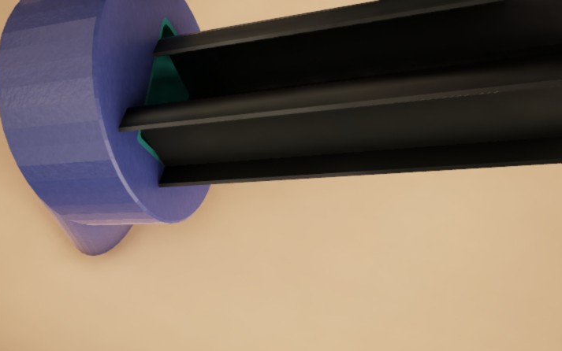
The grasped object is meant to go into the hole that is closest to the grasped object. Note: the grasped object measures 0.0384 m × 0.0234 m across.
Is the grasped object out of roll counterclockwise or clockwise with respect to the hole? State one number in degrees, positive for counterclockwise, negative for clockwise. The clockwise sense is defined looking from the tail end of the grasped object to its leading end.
-14
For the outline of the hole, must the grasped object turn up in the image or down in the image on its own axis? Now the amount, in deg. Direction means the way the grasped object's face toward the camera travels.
down, 14 degrees
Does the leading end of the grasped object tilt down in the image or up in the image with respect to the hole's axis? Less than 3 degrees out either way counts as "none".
none
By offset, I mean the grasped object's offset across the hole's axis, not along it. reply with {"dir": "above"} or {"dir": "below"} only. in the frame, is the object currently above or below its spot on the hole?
{"dir": "below"}
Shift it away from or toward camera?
Away
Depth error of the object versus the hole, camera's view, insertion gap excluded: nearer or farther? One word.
nearer
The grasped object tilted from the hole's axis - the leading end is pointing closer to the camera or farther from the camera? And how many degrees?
farther, 1 degree
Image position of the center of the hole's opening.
[173, 100]
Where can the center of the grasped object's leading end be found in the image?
[160, 110]
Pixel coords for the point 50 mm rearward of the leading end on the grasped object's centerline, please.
[337, 89]
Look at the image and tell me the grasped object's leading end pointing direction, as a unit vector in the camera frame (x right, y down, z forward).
[-0.95, 0.05, 0.31]
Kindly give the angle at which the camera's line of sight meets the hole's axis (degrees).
63 degrees
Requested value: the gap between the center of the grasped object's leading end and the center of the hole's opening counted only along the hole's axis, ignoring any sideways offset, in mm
0.4 mm
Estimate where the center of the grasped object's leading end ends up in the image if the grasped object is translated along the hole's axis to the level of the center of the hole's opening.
[159, 110]
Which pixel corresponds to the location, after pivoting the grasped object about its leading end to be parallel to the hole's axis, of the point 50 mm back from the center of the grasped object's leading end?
[338, 91]
